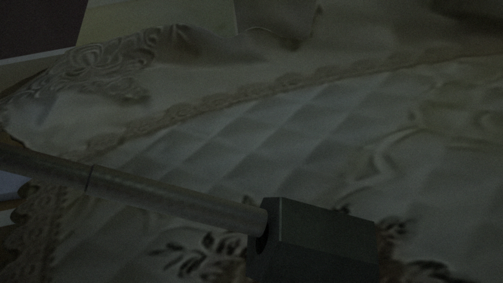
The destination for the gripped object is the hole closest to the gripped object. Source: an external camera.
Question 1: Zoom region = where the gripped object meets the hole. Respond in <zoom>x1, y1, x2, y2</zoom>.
<zoom>150, 93, 340, 283</zoom>
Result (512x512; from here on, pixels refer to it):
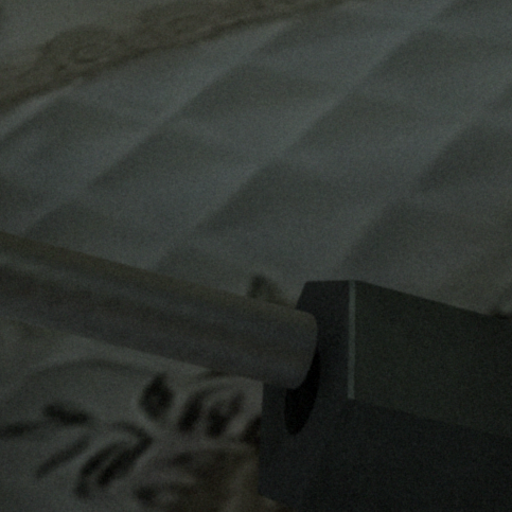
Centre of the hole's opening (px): (302, 389)
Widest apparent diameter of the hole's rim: 93 px
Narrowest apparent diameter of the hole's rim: 30 px
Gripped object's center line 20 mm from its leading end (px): (123, 305)
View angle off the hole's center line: 70.7 degrees

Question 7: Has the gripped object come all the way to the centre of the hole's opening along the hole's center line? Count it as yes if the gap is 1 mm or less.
No
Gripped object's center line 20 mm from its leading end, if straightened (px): (123, 306)
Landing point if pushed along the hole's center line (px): (323, 357)

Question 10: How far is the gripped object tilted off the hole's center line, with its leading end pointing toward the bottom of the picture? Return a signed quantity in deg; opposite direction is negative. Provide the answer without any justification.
0.2

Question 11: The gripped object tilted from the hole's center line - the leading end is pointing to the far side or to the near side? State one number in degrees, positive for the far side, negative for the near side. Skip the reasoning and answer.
0.4

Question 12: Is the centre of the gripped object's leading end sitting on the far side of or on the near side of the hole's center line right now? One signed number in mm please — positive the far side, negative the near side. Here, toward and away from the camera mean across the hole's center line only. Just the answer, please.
-4.4

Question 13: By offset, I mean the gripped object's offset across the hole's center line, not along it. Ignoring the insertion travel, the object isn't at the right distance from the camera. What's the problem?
It's too close to the camera.
